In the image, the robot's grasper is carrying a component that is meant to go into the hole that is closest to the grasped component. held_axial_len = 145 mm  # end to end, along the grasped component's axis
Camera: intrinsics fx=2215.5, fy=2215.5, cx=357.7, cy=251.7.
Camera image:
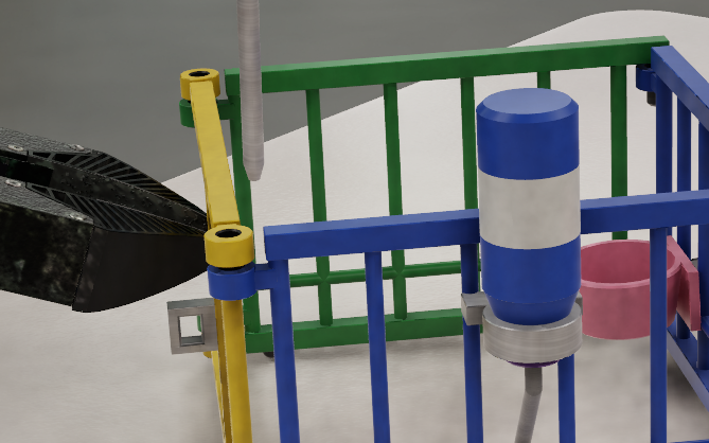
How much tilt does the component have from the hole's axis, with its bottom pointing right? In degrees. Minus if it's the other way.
-1
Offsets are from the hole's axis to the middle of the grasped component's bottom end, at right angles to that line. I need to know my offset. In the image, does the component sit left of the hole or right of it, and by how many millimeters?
Right of it, 8 mm
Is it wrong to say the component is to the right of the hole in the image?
No
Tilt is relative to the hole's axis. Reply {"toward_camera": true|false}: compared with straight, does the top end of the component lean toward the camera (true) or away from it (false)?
{"toward_camera": true}
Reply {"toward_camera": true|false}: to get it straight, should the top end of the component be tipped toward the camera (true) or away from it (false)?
{"toward_camera": false}
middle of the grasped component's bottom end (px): (254, 178)
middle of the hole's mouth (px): (228, 233)
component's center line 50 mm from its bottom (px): (248, 19)
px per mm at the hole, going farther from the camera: 1.2
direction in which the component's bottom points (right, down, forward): [0.01, 0.85, 0.53]
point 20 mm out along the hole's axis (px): (223, 167)
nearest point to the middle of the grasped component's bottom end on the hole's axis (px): (224, 180)
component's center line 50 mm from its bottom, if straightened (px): (242, 6)
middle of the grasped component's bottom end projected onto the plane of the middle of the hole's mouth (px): (258, 230)
